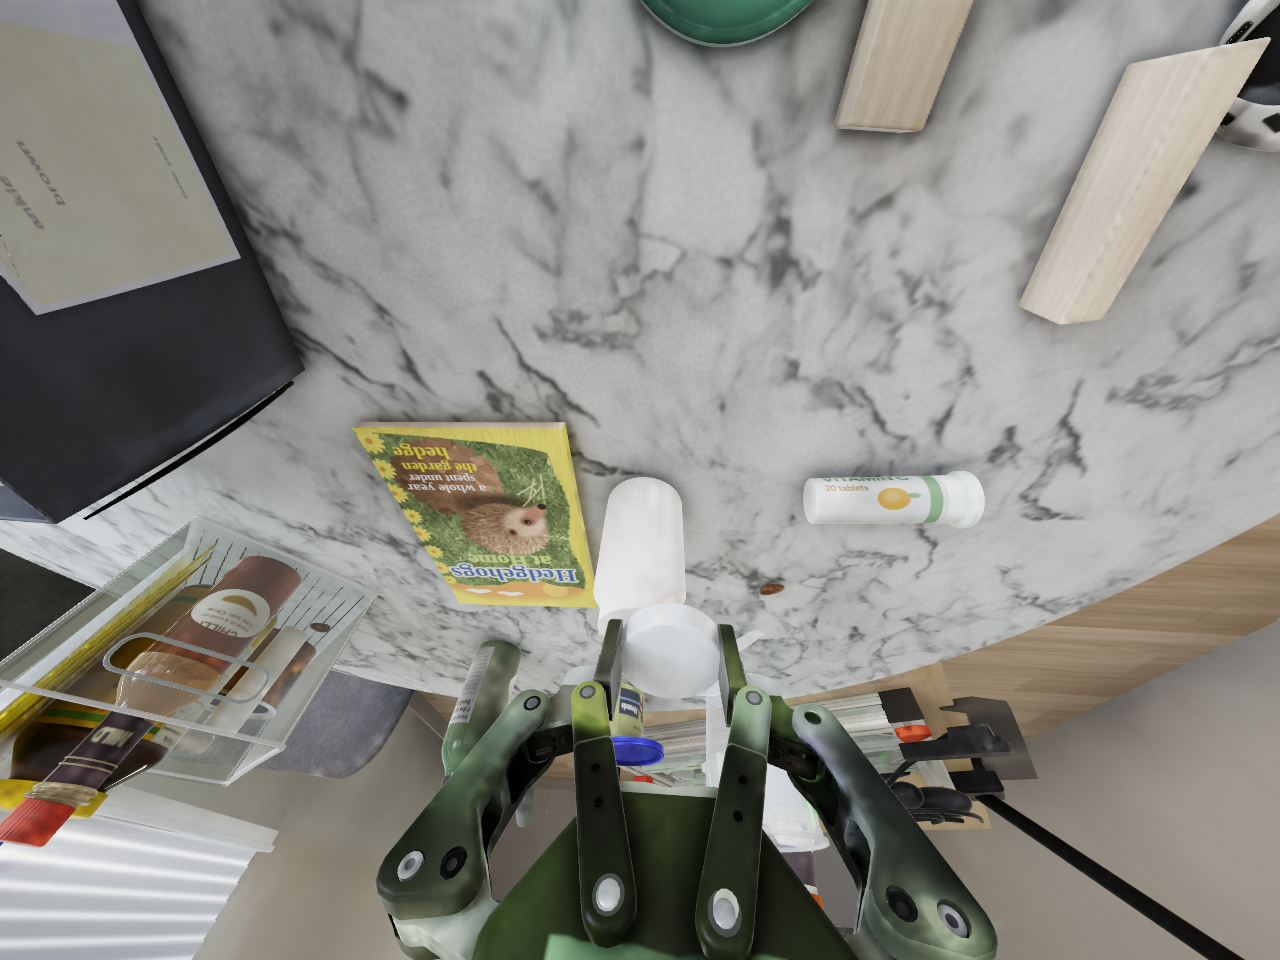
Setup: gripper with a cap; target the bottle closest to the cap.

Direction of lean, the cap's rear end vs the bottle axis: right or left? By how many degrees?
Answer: 1 degree left
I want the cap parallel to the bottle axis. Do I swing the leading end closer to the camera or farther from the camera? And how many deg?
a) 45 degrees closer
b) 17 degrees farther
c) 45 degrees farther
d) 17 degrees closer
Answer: d
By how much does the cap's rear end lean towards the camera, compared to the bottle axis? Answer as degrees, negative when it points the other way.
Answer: 17
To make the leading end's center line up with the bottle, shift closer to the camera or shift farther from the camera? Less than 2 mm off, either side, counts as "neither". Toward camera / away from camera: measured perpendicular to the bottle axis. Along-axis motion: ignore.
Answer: Farther
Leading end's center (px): [670, 641]
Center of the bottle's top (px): [637, 629]
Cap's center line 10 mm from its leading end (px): [670, 658]
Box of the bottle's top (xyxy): [597, 608, 677, 648]
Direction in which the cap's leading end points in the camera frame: [0.08, -0.41, 0.91]
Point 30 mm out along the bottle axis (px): [633, 692]
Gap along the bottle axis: 9.5 mm
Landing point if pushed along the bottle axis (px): [670, 622]
